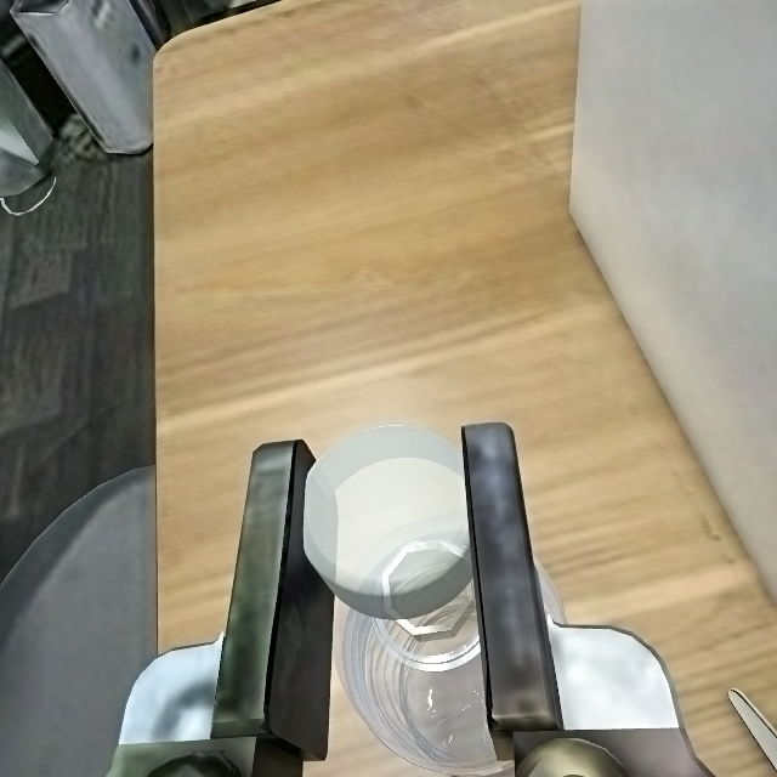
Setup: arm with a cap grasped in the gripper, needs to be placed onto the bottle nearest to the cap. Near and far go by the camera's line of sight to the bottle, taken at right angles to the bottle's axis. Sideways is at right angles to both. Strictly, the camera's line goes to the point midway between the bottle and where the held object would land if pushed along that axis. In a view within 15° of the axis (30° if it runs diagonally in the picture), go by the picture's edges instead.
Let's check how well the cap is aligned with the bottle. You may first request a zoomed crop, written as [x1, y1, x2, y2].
[180, 270, 590, 680]
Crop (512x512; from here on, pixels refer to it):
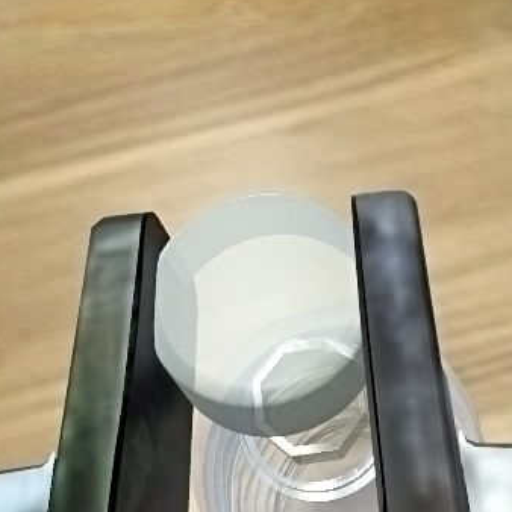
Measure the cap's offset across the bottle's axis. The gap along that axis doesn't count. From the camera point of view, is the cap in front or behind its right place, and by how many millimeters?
In front, 5.8 mm
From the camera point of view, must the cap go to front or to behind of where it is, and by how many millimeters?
To behind, 5.8 mm
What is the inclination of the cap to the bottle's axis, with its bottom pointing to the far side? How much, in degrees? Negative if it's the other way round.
-4.2
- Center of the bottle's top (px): (308, 396)
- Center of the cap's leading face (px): (273, 328)
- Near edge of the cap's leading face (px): (322, 424)
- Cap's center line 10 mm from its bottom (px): (258, 289)
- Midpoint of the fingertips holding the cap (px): (264, 238)
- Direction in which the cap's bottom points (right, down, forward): [0.18, 0.59, 0.79]
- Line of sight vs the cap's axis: 25.9 degrees
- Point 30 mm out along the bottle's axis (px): (279, 339)
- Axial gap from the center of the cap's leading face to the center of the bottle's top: 49.1 mm
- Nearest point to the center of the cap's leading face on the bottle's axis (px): (253, 287)
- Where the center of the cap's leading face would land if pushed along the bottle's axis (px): (323, 426)
